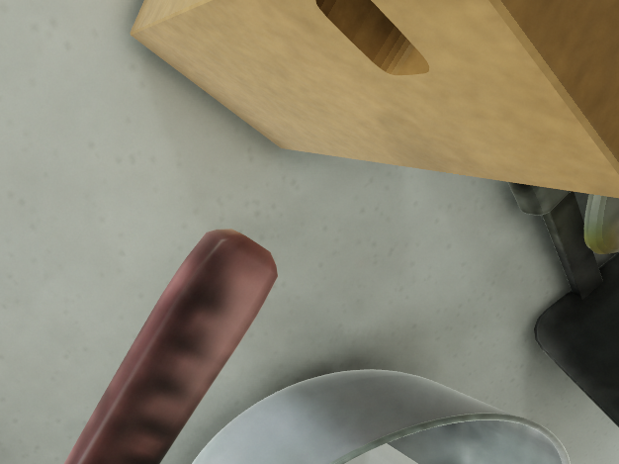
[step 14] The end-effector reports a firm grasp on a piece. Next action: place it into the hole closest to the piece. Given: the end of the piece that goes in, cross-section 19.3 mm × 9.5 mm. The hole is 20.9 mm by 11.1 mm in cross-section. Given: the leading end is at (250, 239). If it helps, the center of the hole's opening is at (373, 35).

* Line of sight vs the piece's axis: 87°
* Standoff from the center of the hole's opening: 34.2 mm
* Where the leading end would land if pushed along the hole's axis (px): (364, 52)
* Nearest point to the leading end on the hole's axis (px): (249, 237)

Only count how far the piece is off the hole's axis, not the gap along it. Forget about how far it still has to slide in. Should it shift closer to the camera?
Yes

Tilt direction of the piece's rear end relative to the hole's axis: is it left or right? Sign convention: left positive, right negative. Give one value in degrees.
0

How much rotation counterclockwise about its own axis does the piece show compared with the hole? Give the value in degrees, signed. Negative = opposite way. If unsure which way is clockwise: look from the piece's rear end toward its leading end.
1

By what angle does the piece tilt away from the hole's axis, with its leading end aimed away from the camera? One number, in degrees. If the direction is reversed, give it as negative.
0
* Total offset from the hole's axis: 6.2 mm
